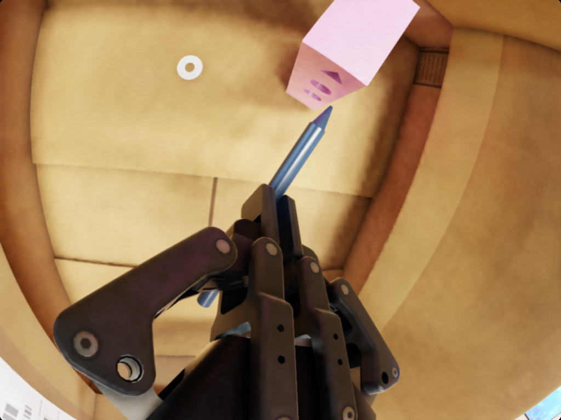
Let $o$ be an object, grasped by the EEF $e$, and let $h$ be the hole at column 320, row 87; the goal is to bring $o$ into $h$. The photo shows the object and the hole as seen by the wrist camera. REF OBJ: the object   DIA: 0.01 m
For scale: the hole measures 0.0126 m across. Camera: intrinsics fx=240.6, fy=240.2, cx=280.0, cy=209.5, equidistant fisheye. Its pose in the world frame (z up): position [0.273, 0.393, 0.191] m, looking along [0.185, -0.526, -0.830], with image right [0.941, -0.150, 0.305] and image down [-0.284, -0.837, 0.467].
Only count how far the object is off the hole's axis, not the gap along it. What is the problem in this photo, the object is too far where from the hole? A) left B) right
B
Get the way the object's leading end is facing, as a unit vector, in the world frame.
[0.72, 0.69, -0.08]
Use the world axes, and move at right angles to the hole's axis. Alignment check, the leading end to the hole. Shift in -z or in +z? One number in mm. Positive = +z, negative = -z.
6.7
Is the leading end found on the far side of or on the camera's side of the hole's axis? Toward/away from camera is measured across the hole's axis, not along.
far side
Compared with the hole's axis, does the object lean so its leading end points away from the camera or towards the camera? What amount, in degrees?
away, 5°
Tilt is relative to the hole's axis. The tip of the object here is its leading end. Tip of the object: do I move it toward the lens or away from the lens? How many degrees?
Toward the lens, 5°
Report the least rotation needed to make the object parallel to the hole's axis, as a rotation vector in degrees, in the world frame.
[3, -3, 2]
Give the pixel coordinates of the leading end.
(331, 106)
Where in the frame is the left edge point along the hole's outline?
(309, 80)
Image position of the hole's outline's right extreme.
(331, 94)
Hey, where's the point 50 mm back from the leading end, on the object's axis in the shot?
(280, 183)
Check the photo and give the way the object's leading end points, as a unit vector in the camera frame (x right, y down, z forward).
[0.55, -0.82, -0.17]
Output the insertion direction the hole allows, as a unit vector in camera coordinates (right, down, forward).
[0.54, -0.80, -0.25]
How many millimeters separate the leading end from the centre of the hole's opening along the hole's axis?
2.4 mm
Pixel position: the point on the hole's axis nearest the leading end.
(318, 91)
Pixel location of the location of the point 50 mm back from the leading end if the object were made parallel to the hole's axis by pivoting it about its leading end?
(280, 182)
